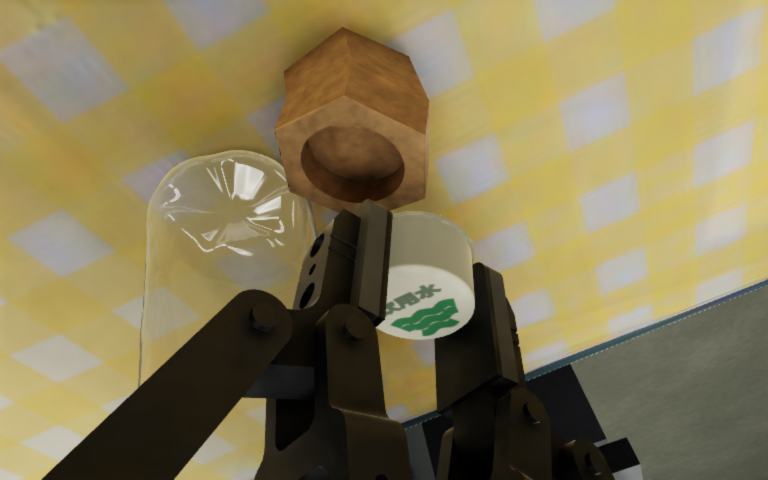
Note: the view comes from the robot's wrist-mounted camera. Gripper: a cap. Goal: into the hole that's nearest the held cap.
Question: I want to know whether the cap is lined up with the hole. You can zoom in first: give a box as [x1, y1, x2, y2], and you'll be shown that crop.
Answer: [260, 0, 690, 430]
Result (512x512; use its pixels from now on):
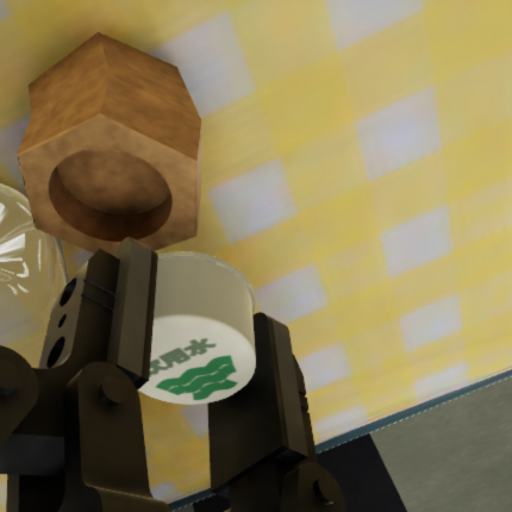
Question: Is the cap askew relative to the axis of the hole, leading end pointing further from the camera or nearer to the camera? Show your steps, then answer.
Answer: If it were straight, the cap would be seen about 51° from end-on
It's seen about 47° from end-on
Its back end leans 51 - 47 = 4° nearer to the camera, so its leading end points further from the camera
=> Further
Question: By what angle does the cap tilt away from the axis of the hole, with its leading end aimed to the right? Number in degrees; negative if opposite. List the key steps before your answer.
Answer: Leading end at (185, 300)
10 mm back along its center line: (183, 334)
If it were straight, that would be at (181, 335)
The difference has a component of 1.6 px to the right
At about 4.54 px/mm, that's 1.6 / 4.54 = 0.4 mm
Its back end leans asin(0.4 / 10) = 2° that way, so its leading end points to the left
=> -2
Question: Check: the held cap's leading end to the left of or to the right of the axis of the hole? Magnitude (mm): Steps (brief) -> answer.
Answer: Leading end at (185, 300), hole at (110, 198)
Gap along the axis ≈ 31.1 mm
Pushed straight in, it lands at (196, 207)
Its miss has a component of 86.4 px to the right
Scale that way ≈ 3.86 px/mm
Offset = 86.4 / 3.86 = 22.4 mm
=> Right, 22.4 mm
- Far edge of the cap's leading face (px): (175, 343)
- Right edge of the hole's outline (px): (171, 208)
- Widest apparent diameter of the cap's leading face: 137 px
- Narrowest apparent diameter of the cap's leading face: 92 px
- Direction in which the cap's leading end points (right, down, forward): [0.08, -0.72, 0.69]
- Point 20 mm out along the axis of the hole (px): (97, 254)
